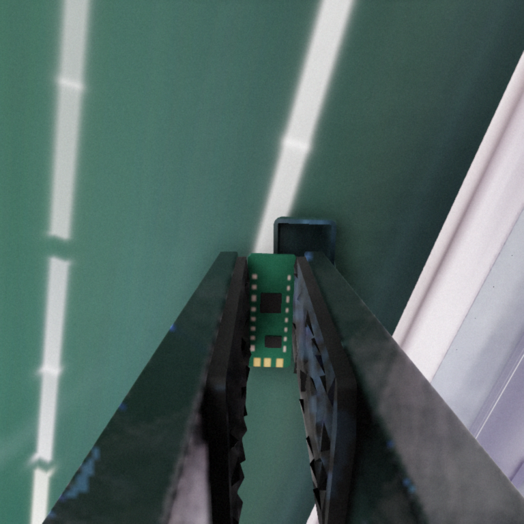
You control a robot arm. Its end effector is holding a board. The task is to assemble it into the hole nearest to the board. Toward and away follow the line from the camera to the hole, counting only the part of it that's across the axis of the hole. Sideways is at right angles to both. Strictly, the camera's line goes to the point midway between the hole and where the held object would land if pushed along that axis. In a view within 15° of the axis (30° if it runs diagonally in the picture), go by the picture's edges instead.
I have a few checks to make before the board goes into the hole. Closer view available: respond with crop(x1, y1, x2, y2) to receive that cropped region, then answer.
crop(180, 200, 430, 450)
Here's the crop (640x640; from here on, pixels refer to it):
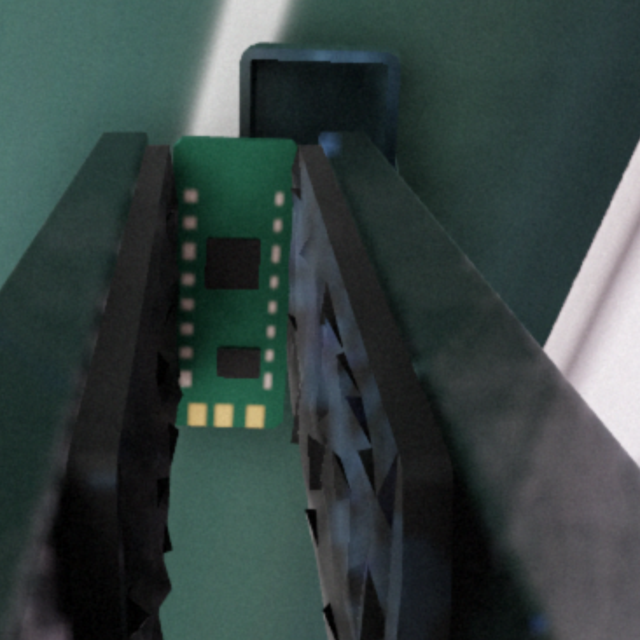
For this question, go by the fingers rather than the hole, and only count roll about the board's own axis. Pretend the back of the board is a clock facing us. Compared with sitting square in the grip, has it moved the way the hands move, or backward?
It has moved the way the hands move, 2°.
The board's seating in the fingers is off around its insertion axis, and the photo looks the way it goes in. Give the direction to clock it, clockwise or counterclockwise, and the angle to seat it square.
counterclockwise, 2°
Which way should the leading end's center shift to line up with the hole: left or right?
right
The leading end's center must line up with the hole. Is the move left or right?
right
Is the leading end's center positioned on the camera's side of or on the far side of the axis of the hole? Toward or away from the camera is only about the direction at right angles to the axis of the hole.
far side
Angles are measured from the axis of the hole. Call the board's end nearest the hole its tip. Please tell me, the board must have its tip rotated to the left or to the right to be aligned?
To the right.
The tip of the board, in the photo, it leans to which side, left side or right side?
left
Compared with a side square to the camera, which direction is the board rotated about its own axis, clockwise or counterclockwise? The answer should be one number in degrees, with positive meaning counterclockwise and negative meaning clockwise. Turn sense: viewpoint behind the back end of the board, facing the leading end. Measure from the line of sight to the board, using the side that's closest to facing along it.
-5
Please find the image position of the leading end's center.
x=230, y=285
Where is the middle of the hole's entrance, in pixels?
x=313, y=215
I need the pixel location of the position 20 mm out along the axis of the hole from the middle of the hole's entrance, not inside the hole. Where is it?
x=284, y=300
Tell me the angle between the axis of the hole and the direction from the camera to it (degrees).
20°
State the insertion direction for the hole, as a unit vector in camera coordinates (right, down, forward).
[0.23, -0.27, 0.94]
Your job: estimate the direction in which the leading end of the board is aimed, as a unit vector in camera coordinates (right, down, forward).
[0.00, -0.30, 0.95]
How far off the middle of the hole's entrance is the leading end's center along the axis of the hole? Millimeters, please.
9.3 mm
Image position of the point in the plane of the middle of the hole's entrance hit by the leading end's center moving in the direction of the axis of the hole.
x=249, y=248
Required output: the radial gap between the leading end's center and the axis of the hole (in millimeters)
7.7 mm
